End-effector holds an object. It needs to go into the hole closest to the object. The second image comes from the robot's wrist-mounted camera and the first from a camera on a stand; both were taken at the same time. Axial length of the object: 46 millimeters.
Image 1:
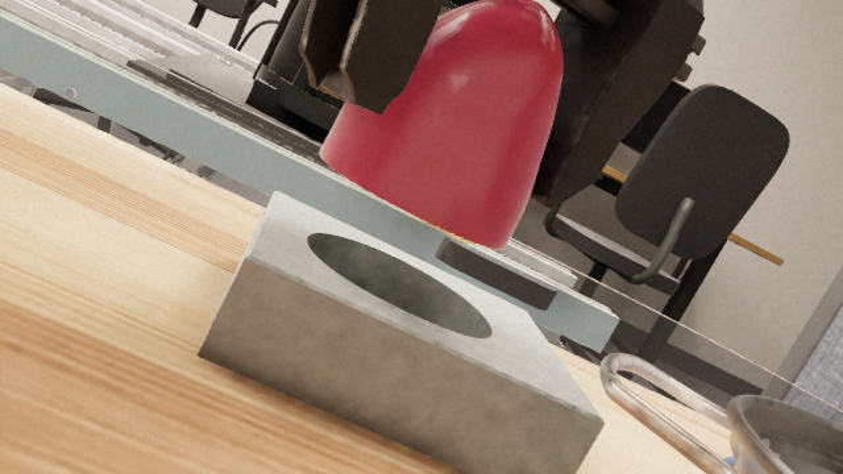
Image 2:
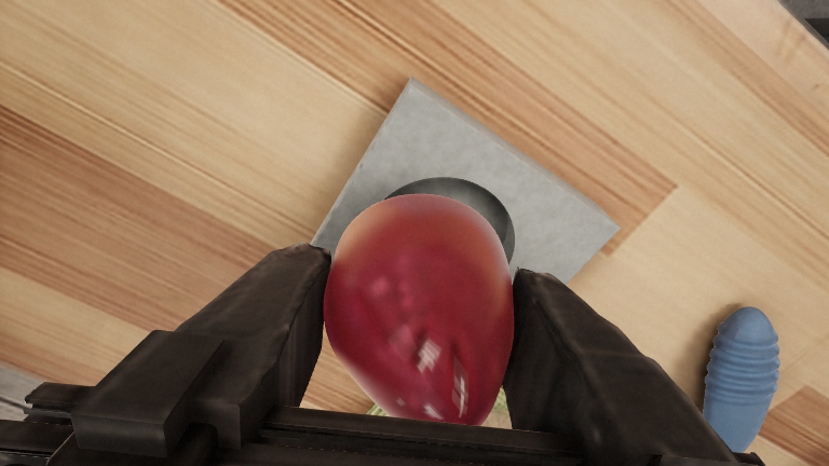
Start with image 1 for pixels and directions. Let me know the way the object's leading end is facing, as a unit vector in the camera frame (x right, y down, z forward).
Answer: [-0.46, 0.87, 0.17]
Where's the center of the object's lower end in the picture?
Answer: (412, 199)
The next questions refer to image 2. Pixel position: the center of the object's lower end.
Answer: (419, 270)
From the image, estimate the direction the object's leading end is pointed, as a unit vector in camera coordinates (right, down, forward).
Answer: [0.02, -0.45, 0.89]
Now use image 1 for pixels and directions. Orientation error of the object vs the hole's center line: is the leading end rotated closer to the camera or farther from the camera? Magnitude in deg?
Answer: 1° farther
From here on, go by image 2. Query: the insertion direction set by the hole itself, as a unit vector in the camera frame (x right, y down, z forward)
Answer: [0.02, -0.44, 0.90]
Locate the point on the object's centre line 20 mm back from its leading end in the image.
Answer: (417, 321)
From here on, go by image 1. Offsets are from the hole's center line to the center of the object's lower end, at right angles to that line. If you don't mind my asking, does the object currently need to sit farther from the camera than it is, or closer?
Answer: farther
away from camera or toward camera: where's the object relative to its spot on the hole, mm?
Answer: toward camera, 2.1 mm
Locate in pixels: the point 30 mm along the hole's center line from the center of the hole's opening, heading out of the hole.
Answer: (468, 154)
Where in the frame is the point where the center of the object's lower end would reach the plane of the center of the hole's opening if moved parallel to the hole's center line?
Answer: (374, 271)
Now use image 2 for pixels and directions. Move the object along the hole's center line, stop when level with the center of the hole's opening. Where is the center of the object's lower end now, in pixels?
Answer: (419, 239)
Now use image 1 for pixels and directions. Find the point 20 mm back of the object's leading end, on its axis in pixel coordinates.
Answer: (458, 110)
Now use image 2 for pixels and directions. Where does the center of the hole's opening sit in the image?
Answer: (439, 247)
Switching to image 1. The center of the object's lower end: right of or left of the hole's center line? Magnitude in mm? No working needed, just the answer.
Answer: 5.9 mm left
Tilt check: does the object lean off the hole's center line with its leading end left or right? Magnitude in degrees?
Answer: 0°
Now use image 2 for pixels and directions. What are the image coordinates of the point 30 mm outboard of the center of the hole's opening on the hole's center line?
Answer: (444, 310)
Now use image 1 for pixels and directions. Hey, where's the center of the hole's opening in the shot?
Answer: (401, 282)
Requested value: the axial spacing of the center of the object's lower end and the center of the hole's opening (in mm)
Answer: 16.8
